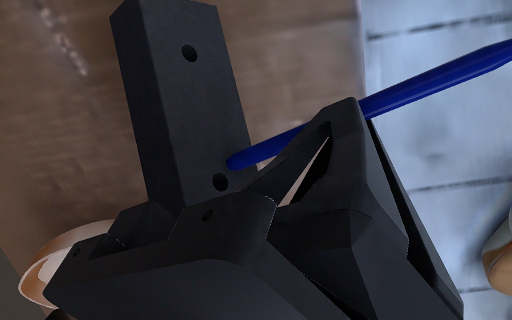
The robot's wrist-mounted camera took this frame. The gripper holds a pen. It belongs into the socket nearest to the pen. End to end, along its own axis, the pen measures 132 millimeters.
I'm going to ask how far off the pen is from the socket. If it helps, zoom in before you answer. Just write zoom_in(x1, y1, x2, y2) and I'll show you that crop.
zoom_in(190, 110, 290, 210)
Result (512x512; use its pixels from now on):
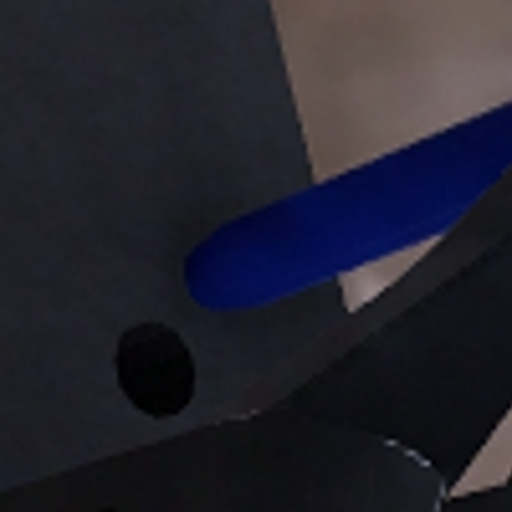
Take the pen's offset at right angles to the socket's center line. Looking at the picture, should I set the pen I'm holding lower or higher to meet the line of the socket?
lower
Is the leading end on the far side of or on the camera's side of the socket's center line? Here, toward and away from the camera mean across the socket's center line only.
Far side
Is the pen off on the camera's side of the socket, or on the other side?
the other side
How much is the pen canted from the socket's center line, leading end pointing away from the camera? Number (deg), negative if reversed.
-7
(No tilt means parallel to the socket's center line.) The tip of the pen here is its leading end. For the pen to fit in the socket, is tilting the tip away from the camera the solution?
Yes
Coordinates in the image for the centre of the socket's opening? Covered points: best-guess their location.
(155, 368)
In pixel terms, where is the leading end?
(207, 279)
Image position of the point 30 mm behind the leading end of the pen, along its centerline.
(468, 172)
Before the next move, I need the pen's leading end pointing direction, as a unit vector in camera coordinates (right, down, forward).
[-0.74, 0.30, 0.60]
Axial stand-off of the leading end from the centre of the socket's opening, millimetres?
0.8 mm
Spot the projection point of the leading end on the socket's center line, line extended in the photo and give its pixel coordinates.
(161, 366)
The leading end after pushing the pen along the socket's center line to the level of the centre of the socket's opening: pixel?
(202, 281)
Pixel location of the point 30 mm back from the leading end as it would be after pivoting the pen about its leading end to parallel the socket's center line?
(443, 182)
